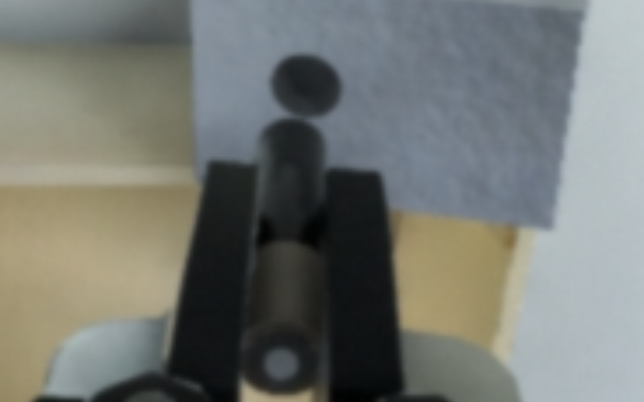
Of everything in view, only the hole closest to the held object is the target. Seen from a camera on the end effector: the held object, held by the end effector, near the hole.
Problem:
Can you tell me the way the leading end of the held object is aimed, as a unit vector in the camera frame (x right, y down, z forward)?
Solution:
[0.02, -0.39, 0.92]
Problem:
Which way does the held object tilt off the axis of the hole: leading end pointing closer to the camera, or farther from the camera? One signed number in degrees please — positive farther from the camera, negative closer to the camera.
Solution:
5
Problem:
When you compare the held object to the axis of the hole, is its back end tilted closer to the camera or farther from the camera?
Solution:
Closer
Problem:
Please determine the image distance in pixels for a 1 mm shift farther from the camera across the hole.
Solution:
5.5
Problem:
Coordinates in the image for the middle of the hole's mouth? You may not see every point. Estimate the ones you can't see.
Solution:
(305, 86)
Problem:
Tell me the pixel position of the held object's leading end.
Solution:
(291, 148)
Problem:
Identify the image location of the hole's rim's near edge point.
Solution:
(316, 57)
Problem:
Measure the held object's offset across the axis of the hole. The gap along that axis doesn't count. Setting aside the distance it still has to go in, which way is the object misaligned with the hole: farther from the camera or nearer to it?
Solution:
Farther
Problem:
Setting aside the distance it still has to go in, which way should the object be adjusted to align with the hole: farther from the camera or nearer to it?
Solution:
Nearer
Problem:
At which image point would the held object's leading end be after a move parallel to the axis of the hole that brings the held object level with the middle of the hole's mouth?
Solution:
(307, 104)
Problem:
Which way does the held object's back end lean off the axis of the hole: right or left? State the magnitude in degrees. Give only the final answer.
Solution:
9 deg right
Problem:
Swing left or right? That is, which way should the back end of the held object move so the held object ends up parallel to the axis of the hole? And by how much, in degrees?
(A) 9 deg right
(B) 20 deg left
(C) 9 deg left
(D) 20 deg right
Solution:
C
